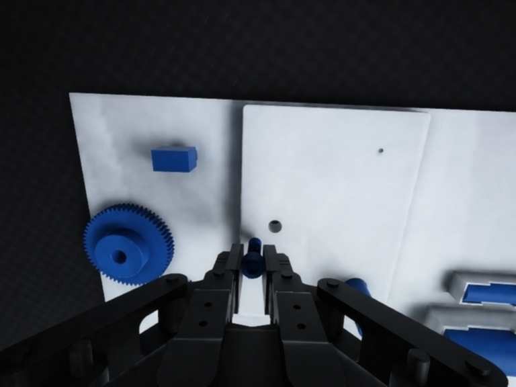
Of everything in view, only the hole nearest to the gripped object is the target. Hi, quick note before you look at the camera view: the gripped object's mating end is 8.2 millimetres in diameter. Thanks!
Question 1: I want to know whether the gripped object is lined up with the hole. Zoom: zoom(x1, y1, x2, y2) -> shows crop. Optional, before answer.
zoom(190, 190, 290, 290)
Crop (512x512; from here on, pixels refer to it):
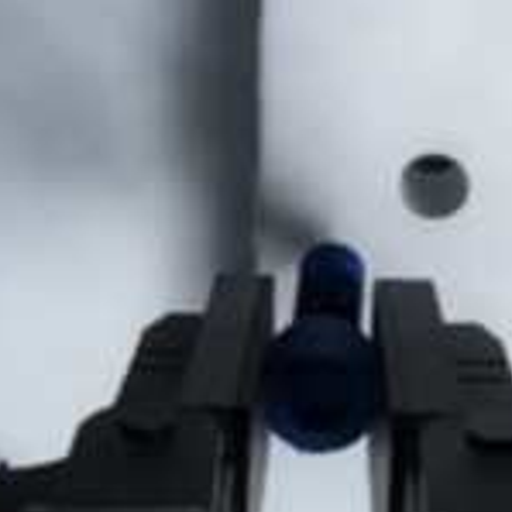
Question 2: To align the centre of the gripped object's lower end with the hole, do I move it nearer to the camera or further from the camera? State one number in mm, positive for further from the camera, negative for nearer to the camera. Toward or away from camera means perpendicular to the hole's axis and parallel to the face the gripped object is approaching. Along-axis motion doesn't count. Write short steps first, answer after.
Leading end at (332, 269), hole at (433, 186)
Gap along the axis ≈ 5.3 mm
Pushed straight in, it lands at (334, 249)
Its miss has a component of 68.8 px further from the camera
Scale that way ≈ 6.96 px/mm
Offset = 68.8 / 6.96 = 9.9 mm
Answer: -9.9
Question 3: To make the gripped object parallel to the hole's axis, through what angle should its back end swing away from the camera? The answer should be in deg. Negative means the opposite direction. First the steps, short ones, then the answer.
Leading end at (332, 269)
20 mm back along its center line: (323, 361)
If it were straight, that would be at (321, 357)
The difference has a component of 4.1 px further from the camera
At about 7.66 px/mm, that's 4.1 / 7.66 = 0.5 mm
Its back end leans asin(0.5 / 20) = 1° that way, so its leading end points nearer to the camera
Answer: -1
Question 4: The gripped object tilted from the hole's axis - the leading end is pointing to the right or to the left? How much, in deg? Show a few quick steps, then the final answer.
Leading end at (332, 269)
20 mm back along its center line: (323, 361)
If it were straight, that would be at (321, 357)
The difference has a component of 2.1 px to the right
At about 8.84 px/mm, that's 2.1 / 8.84 = 0.2 mm
Its back end leans asin(0.2 / 20) = 1° that way, so its leading end points to the left
Answer: 1 deg left
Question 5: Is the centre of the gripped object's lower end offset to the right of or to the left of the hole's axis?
Left
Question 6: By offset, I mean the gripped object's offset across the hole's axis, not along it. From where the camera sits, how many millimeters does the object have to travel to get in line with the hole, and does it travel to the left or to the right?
12.2 mm, to the right
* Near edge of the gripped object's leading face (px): (333, 240)
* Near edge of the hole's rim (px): (435, 154)
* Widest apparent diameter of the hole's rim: 71 px
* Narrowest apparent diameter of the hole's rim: 64 px
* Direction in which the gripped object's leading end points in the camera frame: [0.04, -0.34, 0.94]
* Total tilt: 2 deg
